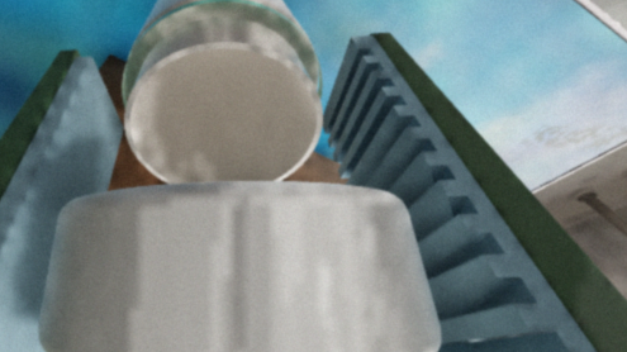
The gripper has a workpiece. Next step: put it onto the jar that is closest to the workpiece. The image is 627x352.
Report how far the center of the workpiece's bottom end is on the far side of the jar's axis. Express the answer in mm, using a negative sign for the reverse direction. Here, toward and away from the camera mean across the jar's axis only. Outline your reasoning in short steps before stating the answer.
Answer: Leading end at (226, 207), jar at (222, 134)
Gap along the axis ≈ 18.5 mm
Pushed straight on, it lands at (223, 135)
Its miss has a component of 0.9 px away from the camera
Scale that way ≈ 3.42 px/mm
Offset = 0.9 / 3.42 = 0.3 mm
So: 0.3

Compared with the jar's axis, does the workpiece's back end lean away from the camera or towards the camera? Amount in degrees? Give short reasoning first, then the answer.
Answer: If it were straight, the workpiece would be seen about 55° from end-on
It's seen about 84° from end-on
Its back end leans 84 - 55 = 29° away from the camera, so its leading end points towards the camera
So: 29 degrees away

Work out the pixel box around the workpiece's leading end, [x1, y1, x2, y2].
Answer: [63, 177, 401, 218]

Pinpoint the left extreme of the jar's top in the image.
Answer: (125, 138)

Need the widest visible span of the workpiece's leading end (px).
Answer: 338

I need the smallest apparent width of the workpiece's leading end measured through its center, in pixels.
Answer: 40

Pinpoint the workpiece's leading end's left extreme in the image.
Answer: (82, 210)

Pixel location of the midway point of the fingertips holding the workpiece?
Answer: (221, 90)

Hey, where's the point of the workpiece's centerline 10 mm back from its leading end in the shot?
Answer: (229, 274)

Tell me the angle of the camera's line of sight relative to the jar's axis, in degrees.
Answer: 41

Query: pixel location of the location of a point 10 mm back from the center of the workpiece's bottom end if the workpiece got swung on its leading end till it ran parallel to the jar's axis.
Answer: (229, 268)
